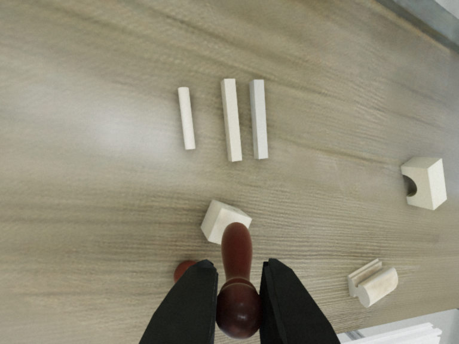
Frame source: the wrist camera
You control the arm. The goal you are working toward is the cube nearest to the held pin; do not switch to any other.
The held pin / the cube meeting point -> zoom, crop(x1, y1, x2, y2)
crop(130, 134, 340, 344)
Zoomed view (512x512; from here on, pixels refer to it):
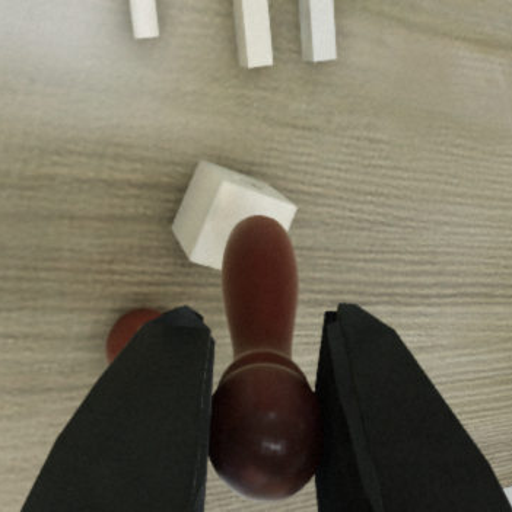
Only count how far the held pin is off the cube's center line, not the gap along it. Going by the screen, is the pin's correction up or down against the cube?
The correction is down on the screen.
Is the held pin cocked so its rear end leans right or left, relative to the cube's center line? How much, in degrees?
Left, 21°
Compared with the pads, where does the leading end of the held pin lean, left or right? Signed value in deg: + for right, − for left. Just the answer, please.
0
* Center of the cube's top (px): [246, 233]
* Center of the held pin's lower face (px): [258, 243]
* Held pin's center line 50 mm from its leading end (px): [262, 365]
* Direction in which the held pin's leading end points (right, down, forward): [0.02, -0.14, 0.99]
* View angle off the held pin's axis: 25°
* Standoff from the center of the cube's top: 26 mm
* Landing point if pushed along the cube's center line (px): [228, 210]
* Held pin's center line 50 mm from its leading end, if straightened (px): [361, 352]
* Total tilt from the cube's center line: 21°
